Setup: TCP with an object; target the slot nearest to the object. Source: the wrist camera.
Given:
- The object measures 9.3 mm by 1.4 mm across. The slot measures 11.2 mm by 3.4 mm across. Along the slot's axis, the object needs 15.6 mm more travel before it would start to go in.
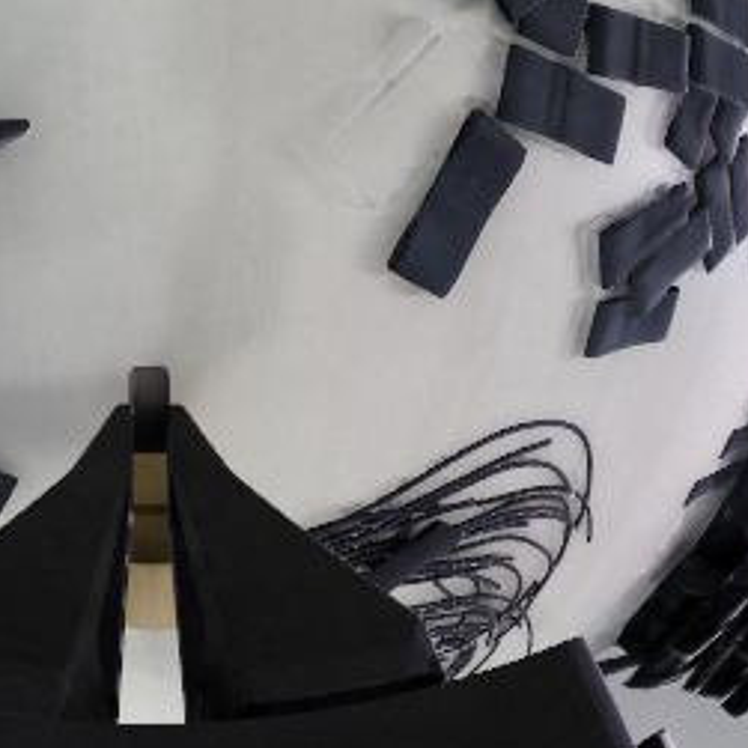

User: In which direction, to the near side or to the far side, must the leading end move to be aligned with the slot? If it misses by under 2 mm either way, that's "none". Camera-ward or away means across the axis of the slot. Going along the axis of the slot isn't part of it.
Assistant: near side

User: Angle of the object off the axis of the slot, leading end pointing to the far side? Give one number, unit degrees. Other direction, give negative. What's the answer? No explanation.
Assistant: -12

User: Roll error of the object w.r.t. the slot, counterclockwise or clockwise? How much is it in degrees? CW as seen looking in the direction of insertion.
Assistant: clockwise, 3°
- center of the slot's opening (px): [151, 509]
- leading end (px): [149, 452]
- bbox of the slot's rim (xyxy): [127, 503, 176, 515]
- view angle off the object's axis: 61°
